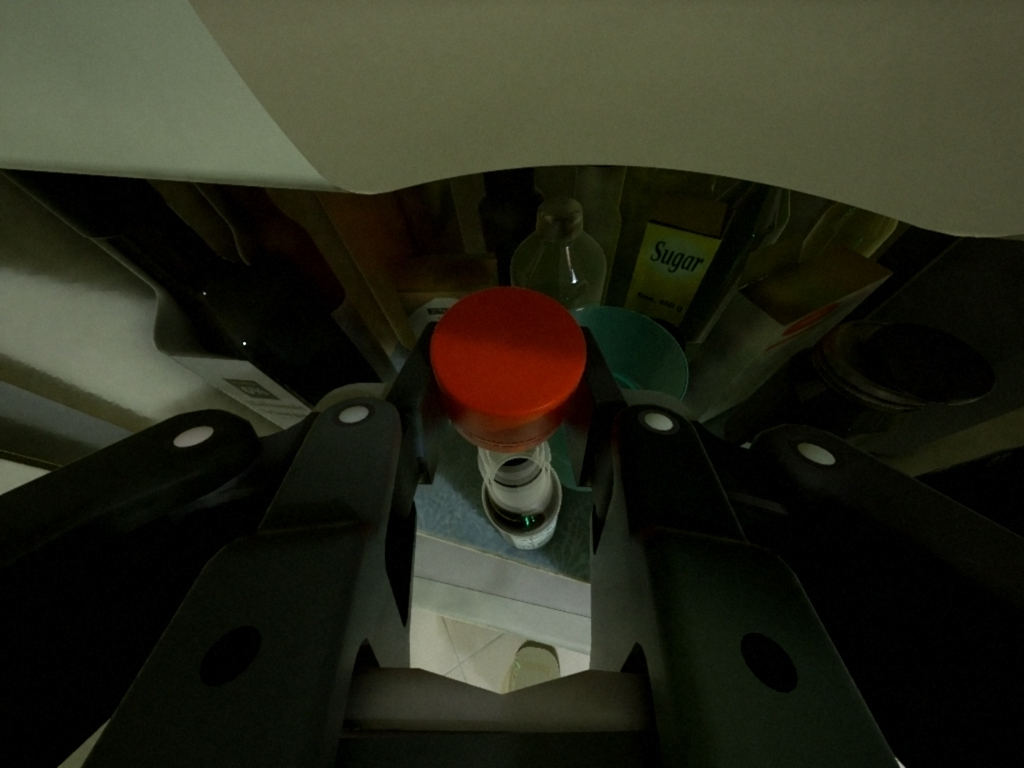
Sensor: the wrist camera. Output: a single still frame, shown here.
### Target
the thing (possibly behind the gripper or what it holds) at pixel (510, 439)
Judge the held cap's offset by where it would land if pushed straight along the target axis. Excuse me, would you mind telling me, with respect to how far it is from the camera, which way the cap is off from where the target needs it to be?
Too near the camera

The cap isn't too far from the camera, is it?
No, it isn't.

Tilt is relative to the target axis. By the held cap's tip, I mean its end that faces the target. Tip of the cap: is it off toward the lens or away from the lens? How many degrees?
Away from the lens, 5.4°

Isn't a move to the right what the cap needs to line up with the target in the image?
No

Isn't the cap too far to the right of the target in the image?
Yes

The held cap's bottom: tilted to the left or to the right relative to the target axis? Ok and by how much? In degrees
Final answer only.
left, 5.4°

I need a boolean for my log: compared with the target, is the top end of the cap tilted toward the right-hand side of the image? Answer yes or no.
yes
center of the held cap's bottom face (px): (506, 393)
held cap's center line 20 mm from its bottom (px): (508, 349)
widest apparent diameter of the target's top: 67 px
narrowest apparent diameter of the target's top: 62 px
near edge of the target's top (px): (516, 472)

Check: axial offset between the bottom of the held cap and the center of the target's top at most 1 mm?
no
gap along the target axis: 46.4 mm
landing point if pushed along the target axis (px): (518, 456)
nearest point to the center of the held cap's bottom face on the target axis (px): (496, 372)
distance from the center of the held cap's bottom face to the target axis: 7.4 mm
